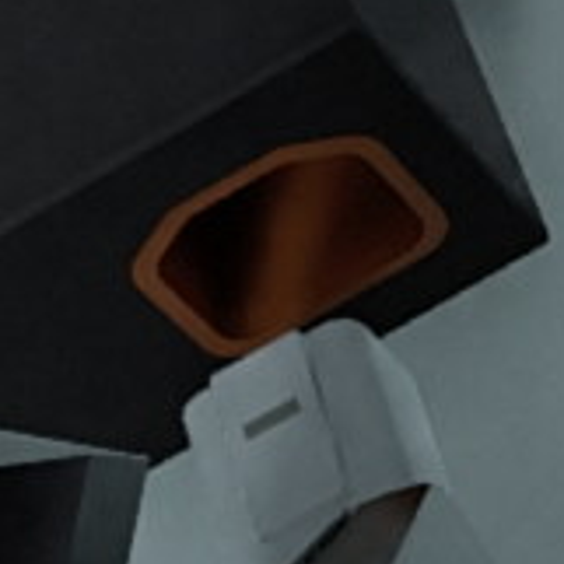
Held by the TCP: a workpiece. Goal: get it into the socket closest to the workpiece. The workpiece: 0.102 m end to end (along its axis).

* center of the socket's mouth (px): (292, 248)
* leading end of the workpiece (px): (299, 399)
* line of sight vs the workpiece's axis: 51°
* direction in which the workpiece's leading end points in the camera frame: [-0.30, -0.67, 0.68]
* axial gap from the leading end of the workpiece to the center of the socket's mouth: 7.5 mm
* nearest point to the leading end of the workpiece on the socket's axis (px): (333, 364)
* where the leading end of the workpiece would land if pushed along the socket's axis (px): (258, 282)
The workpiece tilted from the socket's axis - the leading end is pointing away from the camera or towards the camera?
away
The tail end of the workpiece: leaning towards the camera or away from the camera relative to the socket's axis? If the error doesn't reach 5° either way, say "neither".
neither
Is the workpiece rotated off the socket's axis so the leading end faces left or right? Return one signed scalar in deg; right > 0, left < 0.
1
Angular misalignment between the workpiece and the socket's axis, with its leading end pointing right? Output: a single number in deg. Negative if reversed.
1
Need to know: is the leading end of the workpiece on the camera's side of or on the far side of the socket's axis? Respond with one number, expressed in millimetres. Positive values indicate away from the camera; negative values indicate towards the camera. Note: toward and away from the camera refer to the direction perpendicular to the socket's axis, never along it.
1.6
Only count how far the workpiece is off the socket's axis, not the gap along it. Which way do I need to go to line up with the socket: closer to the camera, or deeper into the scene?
Closer to the camera.
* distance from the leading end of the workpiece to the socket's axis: 2.6 mm
